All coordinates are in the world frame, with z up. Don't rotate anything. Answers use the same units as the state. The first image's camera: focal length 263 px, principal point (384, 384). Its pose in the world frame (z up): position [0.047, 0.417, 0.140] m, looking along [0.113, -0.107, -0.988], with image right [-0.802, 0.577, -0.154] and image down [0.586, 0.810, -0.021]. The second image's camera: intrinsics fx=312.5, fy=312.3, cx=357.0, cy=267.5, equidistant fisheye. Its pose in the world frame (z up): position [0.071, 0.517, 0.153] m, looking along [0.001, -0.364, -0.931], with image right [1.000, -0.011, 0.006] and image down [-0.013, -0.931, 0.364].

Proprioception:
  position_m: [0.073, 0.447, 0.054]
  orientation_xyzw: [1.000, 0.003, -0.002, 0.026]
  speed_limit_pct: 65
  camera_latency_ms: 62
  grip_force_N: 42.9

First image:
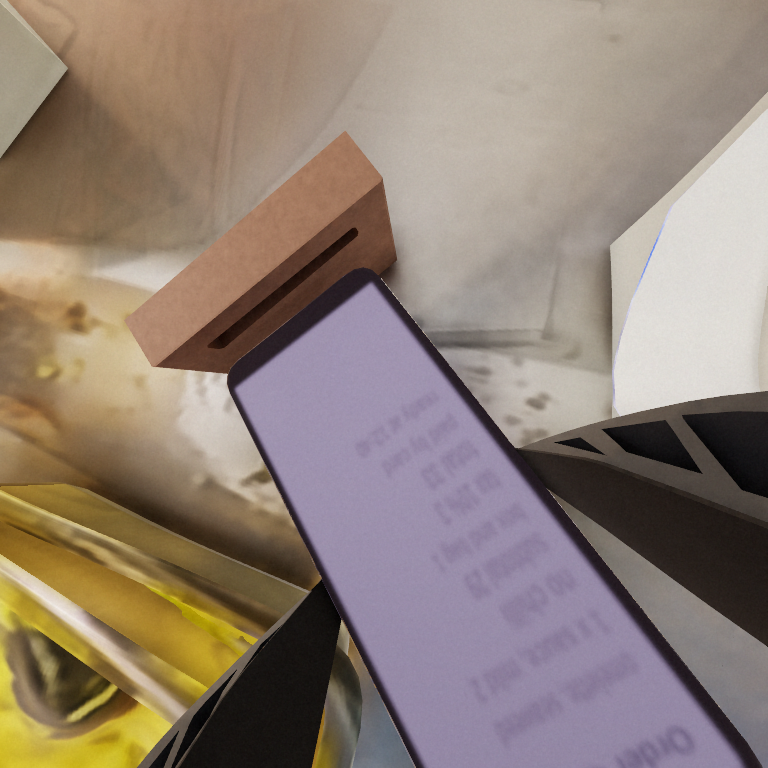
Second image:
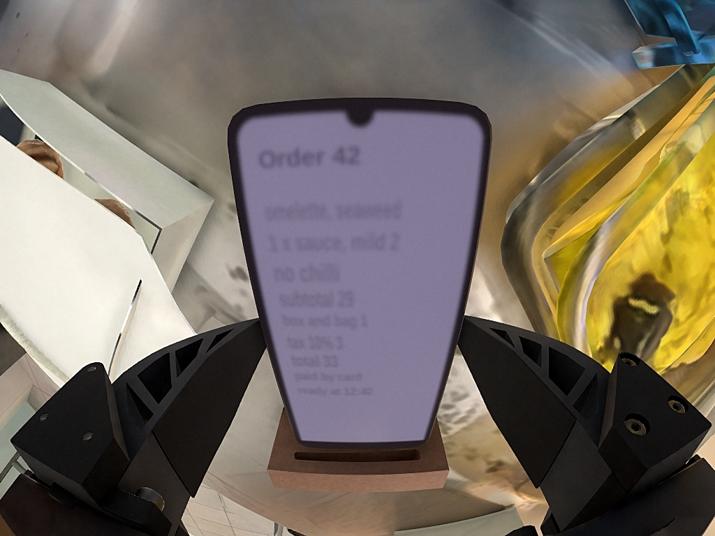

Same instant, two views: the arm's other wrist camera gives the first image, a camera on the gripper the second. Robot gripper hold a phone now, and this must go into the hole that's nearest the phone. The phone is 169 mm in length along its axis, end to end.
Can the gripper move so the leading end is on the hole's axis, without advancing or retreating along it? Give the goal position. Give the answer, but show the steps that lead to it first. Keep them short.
Now at [0.073, 0.447, 0.054]
Move by [-0.003, 0.000, 0.000]
x: 0.073 - 0.003 = 0.070
y: 0.447 + 0.000 = 0.447
z: 0.054 + 0.000 = 0.054
=> [0.070, 0.447, 0.054]
